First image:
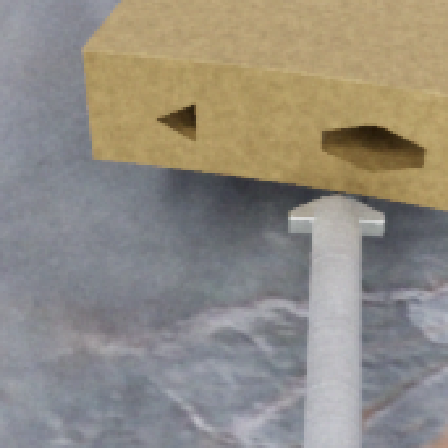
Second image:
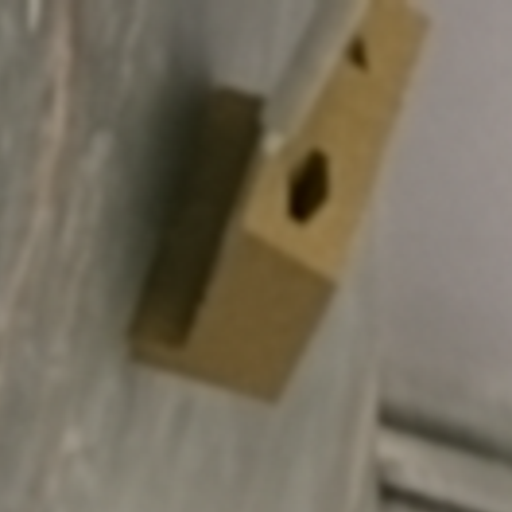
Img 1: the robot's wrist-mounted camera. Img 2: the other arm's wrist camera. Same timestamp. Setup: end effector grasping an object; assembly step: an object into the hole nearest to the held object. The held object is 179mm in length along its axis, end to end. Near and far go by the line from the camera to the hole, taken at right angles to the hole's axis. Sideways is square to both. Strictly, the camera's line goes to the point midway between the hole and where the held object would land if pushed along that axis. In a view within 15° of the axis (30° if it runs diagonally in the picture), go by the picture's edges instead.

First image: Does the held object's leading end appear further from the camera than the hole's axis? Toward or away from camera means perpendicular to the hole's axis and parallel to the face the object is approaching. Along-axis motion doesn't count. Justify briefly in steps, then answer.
The first image: leading end at (336, 203), hole at (372, 148)
The second image: leading end at (275, 129), hole at (308, 186)
Let g be the gap along the axis, d the offset away from the first image's camera, and s the offset to the right in the first image
s ≈ -1.7 mm
In the first image it looks 10.0 mm out along the axis: 0.56 g + 0.83 d + 0.01 s = 10.0
In the second image it looks -9.6 mm across the axis (right is positive): -0.98 d - 0.17 s = -9.6
Solving: g = 2.9 mm, d = 10.1 mm
So: yes

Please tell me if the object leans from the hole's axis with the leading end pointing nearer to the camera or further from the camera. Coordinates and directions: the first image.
further

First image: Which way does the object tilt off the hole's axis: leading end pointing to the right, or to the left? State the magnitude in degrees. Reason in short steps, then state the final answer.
Leading end at (336, 203)
50 mm back along its center line: (332, 428)
If it were straight, that would be at (244, 423)
The difference has a component of 82.3 px to the right
At about 7.97 px/mm, that's 82.3 / 7.97 = 10.3 mm
Its back end leans asin(10.3 / 50) = 12° that way, so its leading end points to the left
So: 12° left

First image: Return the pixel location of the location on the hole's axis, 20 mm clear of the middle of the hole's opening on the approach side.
(341, 222)

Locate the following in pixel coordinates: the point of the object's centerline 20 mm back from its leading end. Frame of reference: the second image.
(300, 82)

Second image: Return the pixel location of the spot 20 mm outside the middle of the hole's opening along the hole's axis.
(340, 118)

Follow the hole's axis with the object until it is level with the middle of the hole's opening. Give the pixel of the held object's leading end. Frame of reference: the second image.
(270, 139)

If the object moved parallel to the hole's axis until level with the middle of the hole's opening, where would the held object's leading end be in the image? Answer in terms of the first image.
(341, 192)
